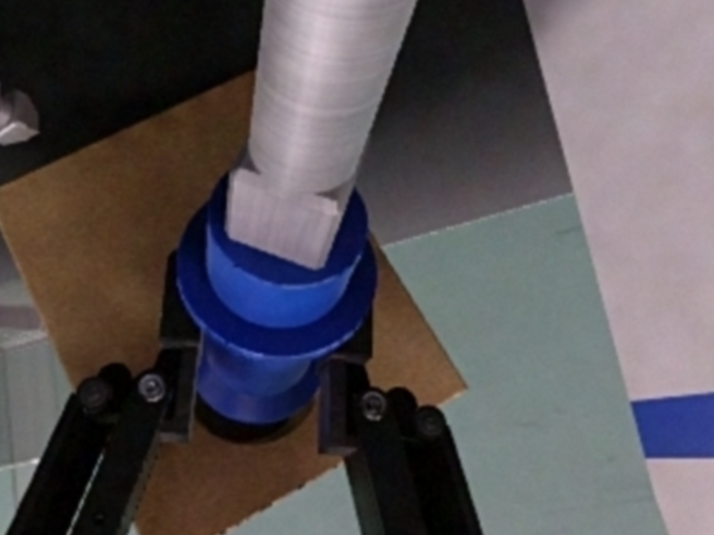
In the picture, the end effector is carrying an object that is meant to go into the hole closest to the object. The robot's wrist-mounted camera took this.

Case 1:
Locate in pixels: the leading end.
[256, 353]

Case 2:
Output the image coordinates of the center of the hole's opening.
[249, 368]

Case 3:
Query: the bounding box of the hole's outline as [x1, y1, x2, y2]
[176, 296, 322, 445]

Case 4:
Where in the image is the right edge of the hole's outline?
[322, 368]

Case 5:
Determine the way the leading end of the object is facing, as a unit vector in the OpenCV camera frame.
[-0.05, 0.51, 0.86]

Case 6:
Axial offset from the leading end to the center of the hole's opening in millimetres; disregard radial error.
Can't tell exactly from nearly end-on: about 6 to 22 mm. A side view would help.

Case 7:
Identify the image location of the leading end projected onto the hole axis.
[251, 365]

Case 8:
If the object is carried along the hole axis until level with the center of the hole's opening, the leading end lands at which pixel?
[254, 357]

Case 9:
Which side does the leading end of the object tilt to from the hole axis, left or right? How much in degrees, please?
Left, 2°

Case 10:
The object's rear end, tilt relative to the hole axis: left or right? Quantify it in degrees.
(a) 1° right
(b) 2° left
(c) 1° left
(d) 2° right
d

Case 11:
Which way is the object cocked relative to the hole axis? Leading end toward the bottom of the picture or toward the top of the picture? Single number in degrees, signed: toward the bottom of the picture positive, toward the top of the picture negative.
14

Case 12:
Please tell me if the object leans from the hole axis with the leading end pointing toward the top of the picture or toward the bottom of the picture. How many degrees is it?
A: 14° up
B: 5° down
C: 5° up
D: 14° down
D

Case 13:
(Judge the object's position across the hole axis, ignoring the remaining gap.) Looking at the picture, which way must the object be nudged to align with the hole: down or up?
Down

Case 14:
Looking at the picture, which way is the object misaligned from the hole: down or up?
Up

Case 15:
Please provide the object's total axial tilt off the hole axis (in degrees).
14°
